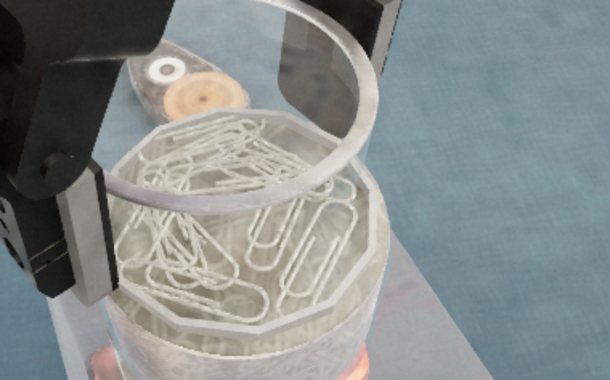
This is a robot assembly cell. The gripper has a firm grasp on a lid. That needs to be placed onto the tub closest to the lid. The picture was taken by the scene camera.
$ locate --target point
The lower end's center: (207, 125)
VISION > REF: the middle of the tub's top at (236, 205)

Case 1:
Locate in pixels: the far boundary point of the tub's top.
(228, 105)
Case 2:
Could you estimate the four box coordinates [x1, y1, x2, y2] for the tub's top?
[97, 107, 377, 331]
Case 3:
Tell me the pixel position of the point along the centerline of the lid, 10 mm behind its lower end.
(206, 87)
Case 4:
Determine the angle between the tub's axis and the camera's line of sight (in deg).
37
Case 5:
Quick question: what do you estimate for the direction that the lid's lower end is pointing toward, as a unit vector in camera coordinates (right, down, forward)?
[0.03, 0.66, 0.75]
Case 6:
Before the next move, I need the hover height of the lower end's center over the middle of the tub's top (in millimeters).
10
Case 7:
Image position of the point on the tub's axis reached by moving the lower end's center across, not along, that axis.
(234, 172)
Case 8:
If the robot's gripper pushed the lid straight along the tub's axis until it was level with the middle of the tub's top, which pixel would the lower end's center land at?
(209, 159)
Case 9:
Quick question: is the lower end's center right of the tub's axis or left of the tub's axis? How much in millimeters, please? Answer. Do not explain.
5 mm left
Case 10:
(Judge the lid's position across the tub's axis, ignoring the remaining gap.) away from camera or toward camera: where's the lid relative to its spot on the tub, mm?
away from camera, 12 mm
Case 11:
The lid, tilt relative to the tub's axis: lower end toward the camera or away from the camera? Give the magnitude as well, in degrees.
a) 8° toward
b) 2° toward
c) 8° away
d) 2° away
b
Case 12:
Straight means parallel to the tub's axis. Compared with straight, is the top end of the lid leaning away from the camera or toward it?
Away
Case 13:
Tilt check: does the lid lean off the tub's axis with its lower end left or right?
left
